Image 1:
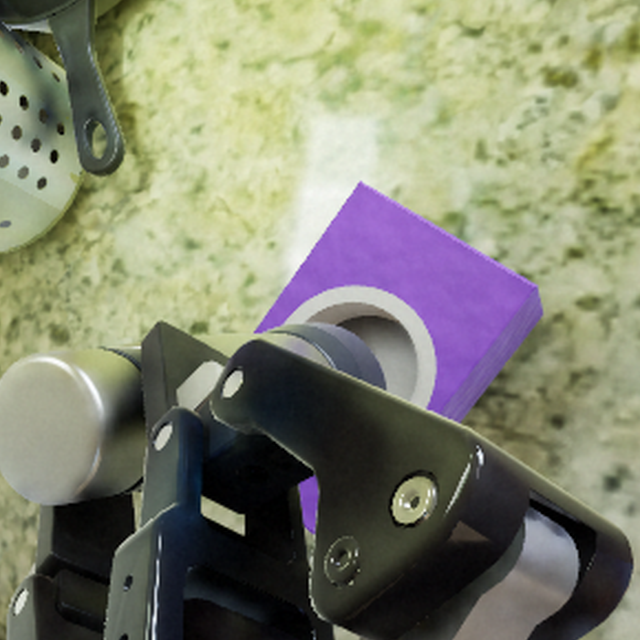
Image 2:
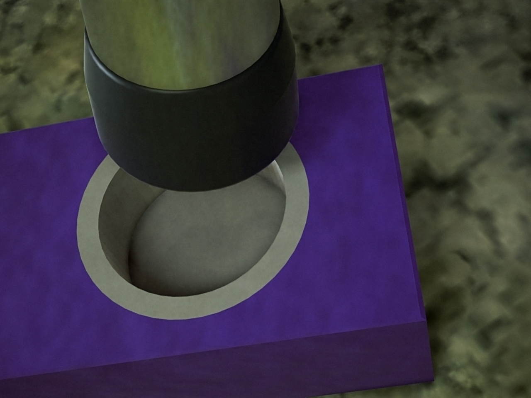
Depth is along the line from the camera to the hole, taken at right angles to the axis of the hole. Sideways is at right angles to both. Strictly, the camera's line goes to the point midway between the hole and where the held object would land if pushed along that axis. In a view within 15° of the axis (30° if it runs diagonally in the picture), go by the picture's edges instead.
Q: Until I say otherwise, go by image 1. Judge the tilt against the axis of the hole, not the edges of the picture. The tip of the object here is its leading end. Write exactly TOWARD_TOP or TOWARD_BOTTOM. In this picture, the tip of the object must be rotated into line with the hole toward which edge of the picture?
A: TOWARD_BOTTOM
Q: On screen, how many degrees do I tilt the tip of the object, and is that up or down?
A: 10.4°, down
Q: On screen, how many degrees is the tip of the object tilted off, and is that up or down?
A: 10.4°, up
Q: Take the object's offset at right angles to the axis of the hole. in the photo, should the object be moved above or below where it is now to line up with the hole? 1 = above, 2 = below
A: 1
